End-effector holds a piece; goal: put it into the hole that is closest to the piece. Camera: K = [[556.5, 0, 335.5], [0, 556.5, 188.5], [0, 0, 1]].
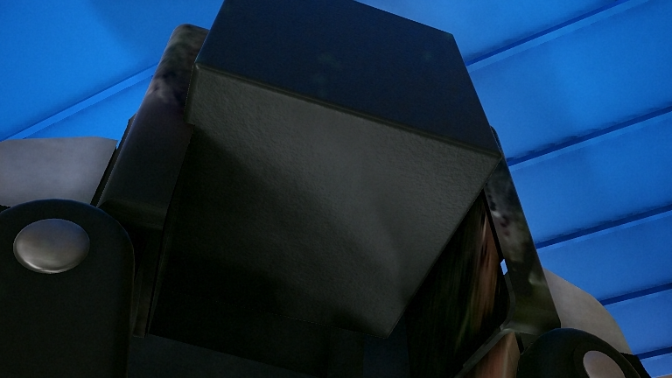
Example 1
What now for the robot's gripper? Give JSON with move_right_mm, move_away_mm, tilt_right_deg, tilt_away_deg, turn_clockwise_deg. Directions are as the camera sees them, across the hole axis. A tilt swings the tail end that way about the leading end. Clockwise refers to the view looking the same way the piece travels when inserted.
{"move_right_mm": -0.5, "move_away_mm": 0.0, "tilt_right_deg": 0, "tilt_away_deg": 0, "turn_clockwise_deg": 3}
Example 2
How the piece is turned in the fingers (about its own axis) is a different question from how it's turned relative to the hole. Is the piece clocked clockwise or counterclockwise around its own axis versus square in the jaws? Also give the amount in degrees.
1° clockwise
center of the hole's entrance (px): (266, 270)
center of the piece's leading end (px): (283, 232)
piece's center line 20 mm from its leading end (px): (319, 137)
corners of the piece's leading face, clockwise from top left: (199, 146), (375, 194), (387, 340), (148, 288)
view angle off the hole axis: 44°
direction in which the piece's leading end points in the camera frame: [-0.32, 0.75, 0.58]
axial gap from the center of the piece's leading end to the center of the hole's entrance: 9.7 mm
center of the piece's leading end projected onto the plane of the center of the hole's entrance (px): (268, 270)
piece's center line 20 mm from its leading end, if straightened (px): (320, 137)
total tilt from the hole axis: 0°
